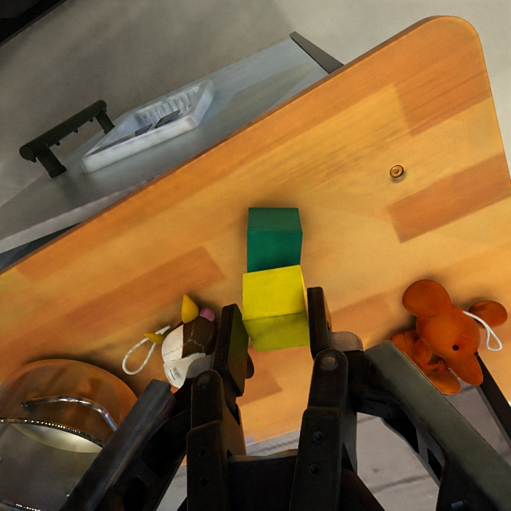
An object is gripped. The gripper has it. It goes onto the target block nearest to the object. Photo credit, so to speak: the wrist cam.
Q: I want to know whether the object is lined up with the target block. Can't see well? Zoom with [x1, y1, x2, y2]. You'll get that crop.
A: [190, 190, 370, 370]
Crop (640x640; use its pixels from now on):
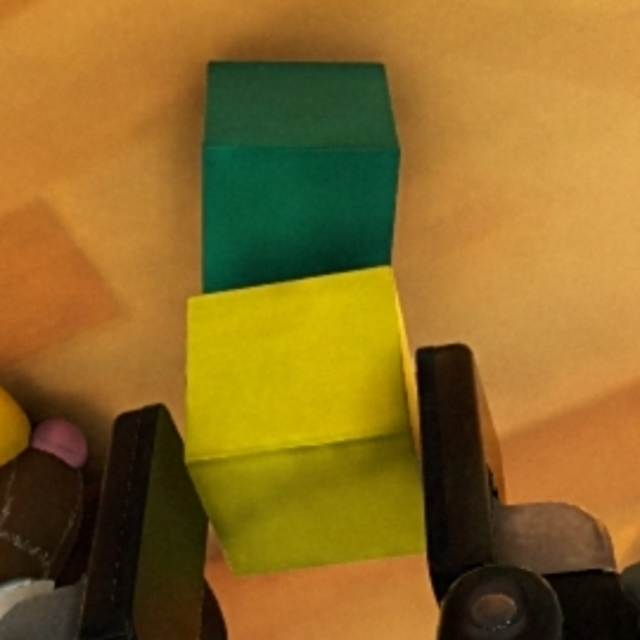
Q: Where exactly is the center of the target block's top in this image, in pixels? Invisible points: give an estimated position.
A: [298, 231]
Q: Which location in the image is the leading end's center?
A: [306, 344]
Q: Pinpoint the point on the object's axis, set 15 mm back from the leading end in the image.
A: [311, 426]
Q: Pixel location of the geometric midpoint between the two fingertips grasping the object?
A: [299, 411]
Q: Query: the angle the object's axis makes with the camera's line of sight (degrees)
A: 49.8
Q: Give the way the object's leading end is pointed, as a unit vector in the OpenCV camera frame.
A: [-0.01, -0.71, 0.71]
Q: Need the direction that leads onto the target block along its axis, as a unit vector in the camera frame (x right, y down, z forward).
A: [0.01, -0.55, 0.84]
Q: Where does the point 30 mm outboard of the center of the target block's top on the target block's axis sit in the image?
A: [304, 354]
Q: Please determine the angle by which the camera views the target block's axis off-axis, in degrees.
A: 33.1
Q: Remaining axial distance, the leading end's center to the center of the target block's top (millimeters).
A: 13.1 mm
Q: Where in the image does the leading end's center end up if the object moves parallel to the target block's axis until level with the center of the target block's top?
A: [303, 292]
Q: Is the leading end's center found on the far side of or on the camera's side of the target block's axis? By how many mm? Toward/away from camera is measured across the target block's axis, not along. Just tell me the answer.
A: 11.4 mm to the far side
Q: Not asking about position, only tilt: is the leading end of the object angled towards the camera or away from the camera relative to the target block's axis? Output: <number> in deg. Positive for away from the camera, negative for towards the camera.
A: -11.9
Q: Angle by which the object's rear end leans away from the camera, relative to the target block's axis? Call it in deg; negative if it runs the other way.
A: 11.9
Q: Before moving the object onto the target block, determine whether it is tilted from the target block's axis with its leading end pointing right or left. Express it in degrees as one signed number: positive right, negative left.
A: -0.2
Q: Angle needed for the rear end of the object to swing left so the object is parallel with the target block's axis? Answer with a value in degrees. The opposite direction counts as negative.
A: 0.2
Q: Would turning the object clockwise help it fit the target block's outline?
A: Yes.
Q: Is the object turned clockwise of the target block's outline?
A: No.
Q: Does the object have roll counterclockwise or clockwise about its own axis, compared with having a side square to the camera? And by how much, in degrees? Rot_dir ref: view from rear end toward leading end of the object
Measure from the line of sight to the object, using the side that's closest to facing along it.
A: 8.4° counterclockwise
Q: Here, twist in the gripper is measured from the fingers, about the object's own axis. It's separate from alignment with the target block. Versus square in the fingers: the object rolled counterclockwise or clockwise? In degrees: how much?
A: 5.0° clockwise
